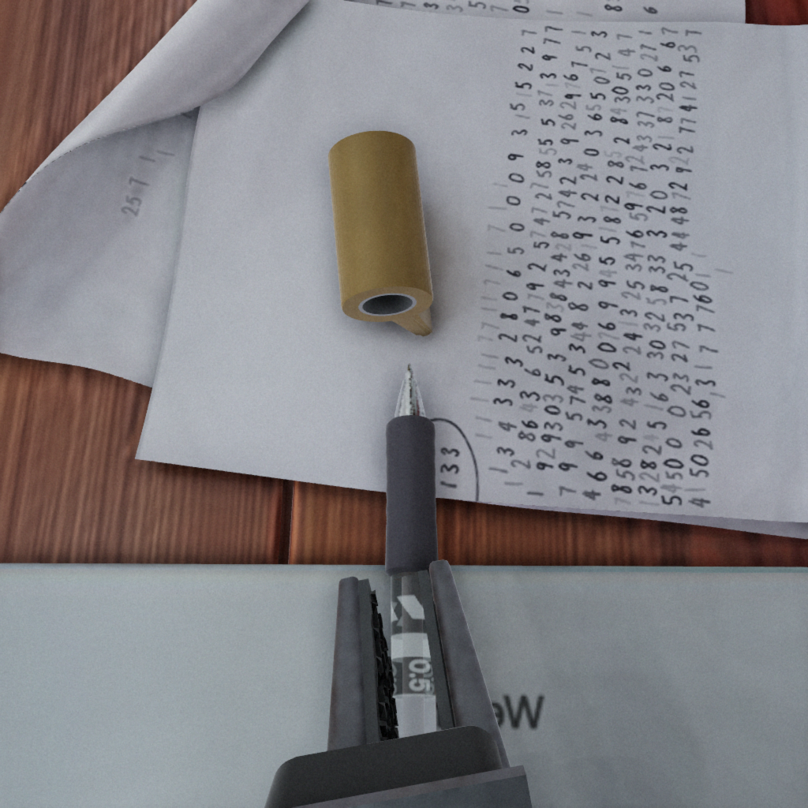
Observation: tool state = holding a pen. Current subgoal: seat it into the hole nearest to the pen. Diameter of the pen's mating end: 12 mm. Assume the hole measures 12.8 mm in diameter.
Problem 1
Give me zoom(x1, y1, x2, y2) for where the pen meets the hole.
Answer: zoom(240, 220, 560, 540)
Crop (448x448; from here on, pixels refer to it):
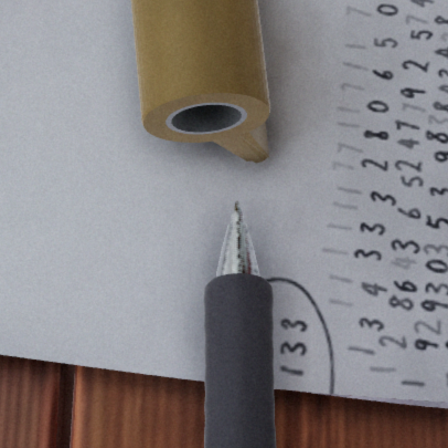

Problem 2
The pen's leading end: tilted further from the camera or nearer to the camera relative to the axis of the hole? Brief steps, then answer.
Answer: If it were straight, the pen would be seen about 72° from end-on
It's seen about 64° from end-on
Its tail end leans 72 - 64 = 8° nearer to the camera, so its leading end points further from the camera
=> Further

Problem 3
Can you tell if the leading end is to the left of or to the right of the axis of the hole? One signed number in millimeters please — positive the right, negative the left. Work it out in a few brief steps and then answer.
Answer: Leading end at x=237, y=201, hole at x=206, y=118
Gap along the axis ≈ 16.1 mm
Pushed straight in, it lands at x=228, y=116
Its miss has a component of 21.6 px to the right
Scale that way ≈ 5.53 px/mm
Offset = 21.6 / 5.53 = 3.9 mm
=> 3.9

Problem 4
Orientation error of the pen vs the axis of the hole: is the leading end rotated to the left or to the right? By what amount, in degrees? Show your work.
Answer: Leading end at x=237, y=201
30 mm back along its center line: x=238, y=361
If it were straight, that would be at x=255, y=367
The difference has a component of 15.8 px to the left
At about 5.9 px/mm, that's 15.8 / 5.9 = 2.7 mm
Its tail end leans asin(2.7 / 30) = 5° that way, so its leading end points to the right
=> 5° right

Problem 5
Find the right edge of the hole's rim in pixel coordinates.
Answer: x=241, y=115

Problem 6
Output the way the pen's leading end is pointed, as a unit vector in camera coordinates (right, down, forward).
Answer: [-0.01, -0.92, 0.40]

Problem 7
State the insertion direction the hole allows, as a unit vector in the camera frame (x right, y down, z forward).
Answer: [-0.10, -0.96, 0.27]
